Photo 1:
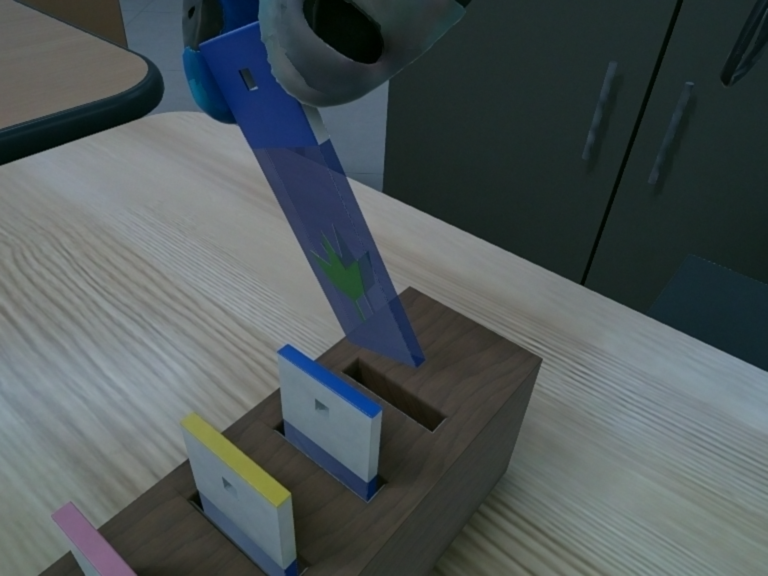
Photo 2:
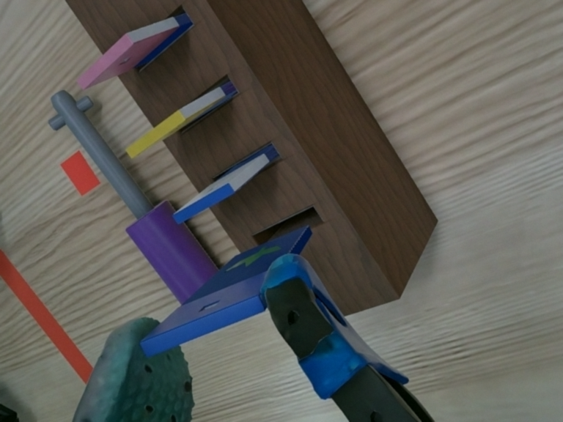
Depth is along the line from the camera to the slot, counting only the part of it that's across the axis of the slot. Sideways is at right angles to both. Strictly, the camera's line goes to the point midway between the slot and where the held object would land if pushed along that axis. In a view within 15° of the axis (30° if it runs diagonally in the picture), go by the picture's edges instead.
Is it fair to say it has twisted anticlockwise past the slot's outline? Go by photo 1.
No
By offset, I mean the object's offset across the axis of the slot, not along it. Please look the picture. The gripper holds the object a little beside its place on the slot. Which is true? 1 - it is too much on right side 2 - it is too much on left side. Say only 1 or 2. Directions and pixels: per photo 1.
2
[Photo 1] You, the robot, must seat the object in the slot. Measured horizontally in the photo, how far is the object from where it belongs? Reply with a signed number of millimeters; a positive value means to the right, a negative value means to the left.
-3.0 mm
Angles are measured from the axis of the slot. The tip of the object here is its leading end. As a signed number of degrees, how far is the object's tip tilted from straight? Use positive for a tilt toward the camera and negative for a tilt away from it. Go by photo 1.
+8°
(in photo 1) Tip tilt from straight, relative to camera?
8° toward the camera.
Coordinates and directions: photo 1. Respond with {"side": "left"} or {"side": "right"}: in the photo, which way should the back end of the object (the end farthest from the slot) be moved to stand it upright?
{"side": "right"}
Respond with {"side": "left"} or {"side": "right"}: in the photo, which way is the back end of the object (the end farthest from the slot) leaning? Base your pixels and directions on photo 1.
{"side": "left"}
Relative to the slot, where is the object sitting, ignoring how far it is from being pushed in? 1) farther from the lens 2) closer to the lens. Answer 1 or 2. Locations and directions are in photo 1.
1
